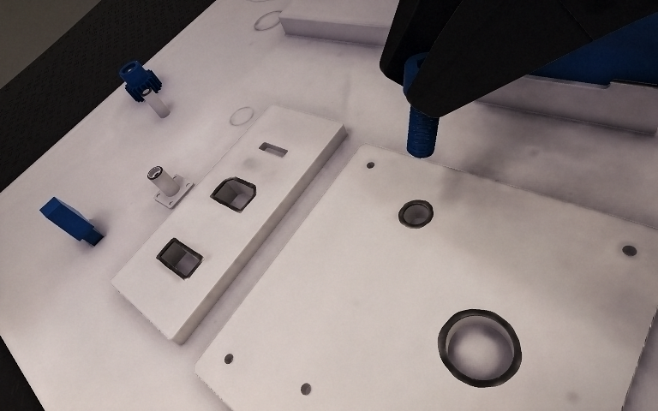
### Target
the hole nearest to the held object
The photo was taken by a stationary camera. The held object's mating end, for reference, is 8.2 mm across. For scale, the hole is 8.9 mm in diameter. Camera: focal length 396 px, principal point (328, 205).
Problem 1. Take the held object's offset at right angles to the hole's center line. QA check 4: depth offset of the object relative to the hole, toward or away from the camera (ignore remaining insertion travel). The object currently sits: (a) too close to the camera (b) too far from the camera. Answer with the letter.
b

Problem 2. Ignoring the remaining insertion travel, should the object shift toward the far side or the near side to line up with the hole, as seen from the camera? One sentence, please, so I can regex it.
It should shift toward the near side.

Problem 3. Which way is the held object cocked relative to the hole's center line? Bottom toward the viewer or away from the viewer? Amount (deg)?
Toward, 5°

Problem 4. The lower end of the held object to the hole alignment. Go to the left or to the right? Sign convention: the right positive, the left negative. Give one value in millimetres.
-6.0

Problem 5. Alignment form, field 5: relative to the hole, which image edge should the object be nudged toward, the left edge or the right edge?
Left edge

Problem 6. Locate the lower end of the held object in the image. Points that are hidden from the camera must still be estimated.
(420, 149)

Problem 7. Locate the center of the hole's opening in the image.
(415, 213)

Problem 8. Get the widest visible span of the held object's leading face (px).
28 px

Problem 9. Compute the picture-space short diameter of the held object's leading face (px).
18 px

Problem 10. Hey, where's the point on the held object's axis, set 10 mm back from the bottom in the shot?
(423, 122)

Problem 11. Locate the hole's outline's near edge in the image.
(418, 224)

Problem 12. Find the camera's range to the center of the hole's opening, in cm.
14.6 cm

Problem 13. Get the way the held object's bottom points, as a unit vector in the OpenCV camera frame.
[0.08, 0.67, 0.74]

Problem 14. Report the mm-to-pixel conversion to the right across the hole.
2.8

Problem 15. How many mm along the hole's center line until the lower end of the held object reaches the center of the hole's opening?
30.2 mm

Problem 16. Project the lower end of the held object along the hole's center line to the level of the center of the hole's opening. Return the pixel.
(431, 206)

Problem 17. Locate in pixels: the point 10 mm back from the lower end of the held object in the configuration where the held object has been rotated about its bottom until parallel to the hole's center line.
(415, 126)
